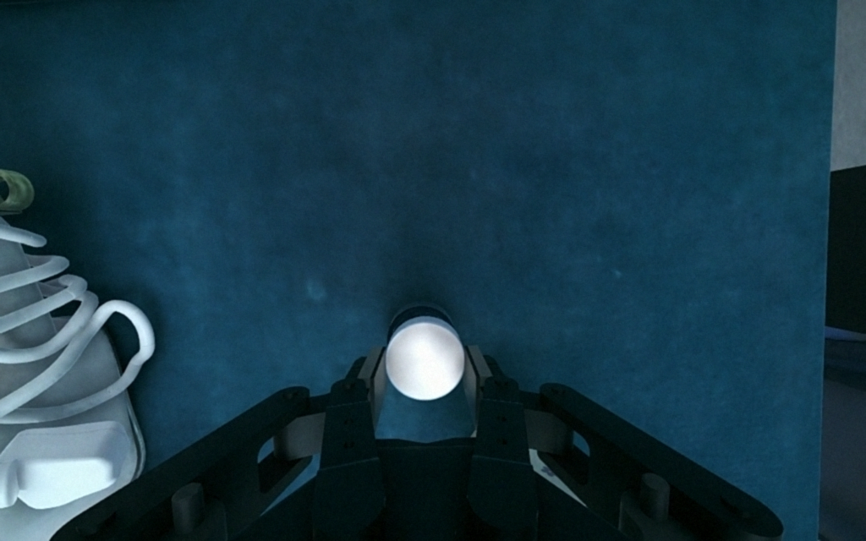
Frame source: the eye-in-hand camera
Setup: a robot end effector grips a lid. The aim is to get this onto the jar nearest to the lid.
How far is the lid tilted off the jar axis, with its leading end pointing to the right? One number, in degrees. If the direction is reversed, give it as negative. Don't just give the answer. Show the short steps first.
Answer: Leading end at (425, 353)
10 mm back along its center line: (425, 360)
If it were straight, that would be at (425, 360)
The difference has a component of 0.2 px to the left
At about 2.0 px/mm, that's 0.2 / 2.0 = 0.1 mm
Its rear end leans asin(0.1 / 10) = 1° that way, so its leading end points to the right
So: 1
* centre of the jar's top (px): (421, 346)
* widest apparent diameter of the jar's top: 65 px
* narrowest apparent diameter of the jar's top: 62 px
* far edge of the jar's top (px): (422, 378)
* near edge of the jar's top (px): (421, 314)
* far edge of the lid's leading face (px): (425, 389)
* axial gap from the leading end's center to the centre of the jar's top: 8.9 mm
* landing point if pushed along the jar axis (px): (425, 347)
